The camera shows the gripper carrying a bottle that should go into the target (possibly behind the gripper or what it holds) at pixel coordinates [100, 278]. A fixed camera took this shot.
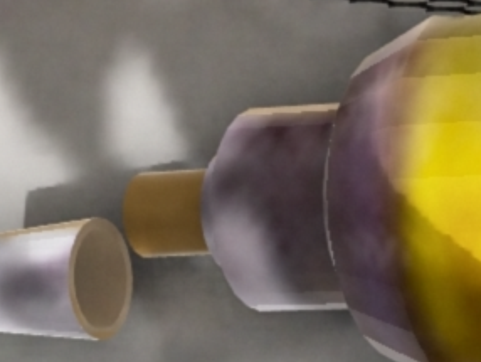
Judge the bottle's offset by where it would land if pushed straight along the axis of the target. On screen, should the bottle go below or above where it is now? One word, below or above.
below
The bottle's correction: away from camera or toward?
Toward the camera.
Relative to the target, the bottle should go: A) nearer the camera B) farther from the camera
A
